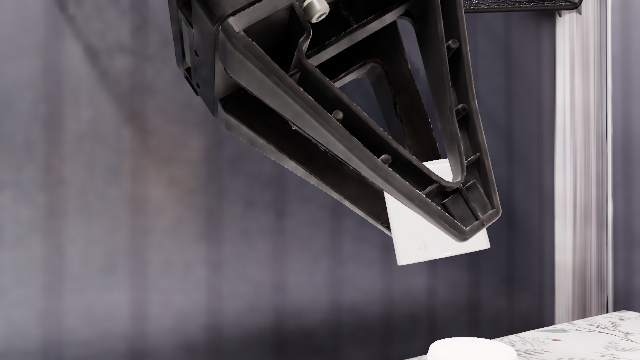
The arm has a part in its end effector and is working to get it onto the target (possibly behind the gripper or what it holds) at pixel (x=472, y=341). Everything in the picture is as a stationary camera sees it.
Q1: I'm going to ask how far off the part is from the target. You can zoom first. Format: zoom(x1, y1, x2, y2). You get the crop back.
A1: zoom(370, 190, 540, 360)
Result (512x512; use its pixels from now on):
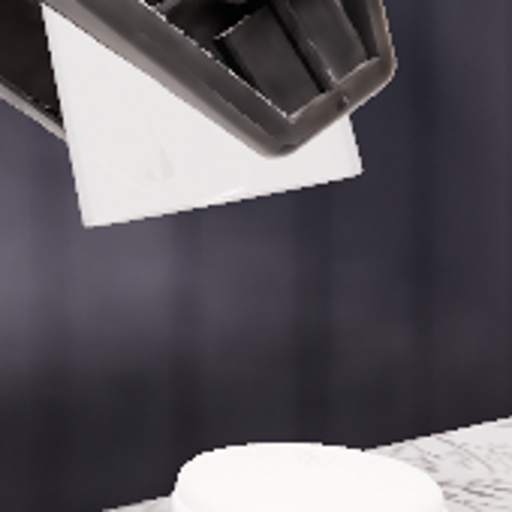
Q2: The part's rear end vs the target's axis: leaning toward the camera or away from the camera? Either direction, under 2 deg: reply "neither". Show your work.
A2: If it were straight, the part would be seen about 83° from end-on
It's seen about 91° from end-on
Its rear end leans 91 - 83 = 8° away from the camera, so its bottom points toward the camera
So: away
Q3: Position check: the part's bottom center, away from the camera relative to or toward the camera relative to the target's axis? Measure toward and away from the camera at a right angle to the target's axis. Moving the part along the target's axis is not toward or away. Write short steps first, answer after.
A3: Bottom at [221, 200], target at [307, 457]
Gap along the axis ≈ 21.4 mm
Pushed straight on, it lands at [222, 430]
Its miss has a component of 22.3 px away from the camera
Scale that way ≈ 2.84 px/mm
Offset = 22.3 / 2.84 = 7.9 mm
So: away
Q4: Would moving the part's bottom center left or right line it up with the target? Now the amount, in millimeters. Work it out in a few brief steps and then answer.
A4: Bottom at [221, 200], target at [307, 457]
Gap along the axis ≈ 21.4 mm
Pushed straight on, it lands at [222, 430]
Its miss has a component of 85.0 px left
Scale that way ≈ 11.35 px/mm
Offset = 85.0 / 11.35 = 7.5 mm
So: right, 7.5 mm
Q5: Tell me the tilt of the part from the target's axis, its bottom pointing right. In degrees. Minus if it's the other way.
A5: 13
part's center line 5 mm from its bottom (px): [210, 147]
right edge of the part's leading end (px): [362, 173]
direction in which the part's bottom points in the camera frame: [0.18, 0.97, -0.18]
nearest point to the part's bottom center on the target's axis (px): [306, 213]
